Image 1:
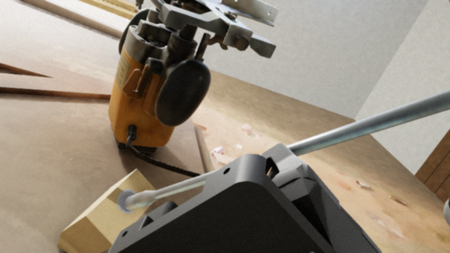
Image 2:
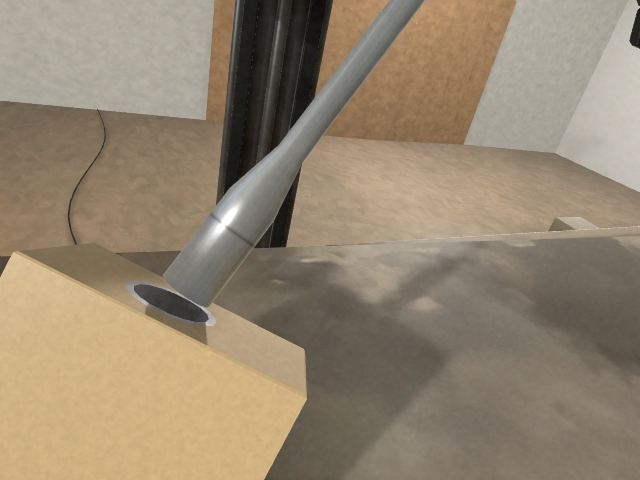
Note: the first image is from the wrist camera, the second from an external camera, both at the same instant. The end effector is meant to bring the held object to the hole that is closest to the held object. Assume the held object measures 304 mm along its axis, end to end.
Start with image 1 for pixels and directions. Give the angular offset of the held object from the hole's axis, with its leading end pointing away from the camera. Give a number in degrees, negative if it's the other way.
6
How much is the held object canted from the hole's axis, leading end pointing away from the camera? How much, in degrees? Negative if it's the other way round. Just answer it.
6
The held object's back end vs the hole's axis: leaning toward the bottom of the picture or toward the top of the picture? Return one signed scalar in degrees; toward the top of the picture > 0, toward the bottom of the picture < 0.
-6
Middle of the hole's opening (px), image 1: [128, 201]
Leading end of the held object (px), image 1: [131, 203]
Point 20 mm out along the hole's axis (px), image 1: [138, 194]
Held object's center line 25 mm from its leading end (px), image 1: [143, 198]
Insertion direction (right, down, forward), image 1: [-0.66, 0.44, 0.61]
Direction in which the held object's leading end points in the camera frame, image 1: [-0.65, 0.32, 0.70]
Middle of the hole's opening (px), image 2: [172, 302]
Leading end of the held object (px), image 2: [185, 291]
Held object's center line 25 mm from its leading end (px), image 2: [239, 217]
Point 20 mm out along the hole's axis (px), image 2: [207, 236]
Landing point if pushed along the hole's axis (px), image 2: [180, 302]
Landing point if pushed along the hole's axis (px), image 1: [129, 204]
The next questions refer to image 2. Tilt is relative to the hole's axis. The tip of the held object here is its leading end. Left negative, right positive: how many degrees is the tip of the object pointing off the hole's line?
-8°
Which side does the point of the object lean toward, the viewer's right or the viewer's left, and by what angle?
The viewer's left, 8°
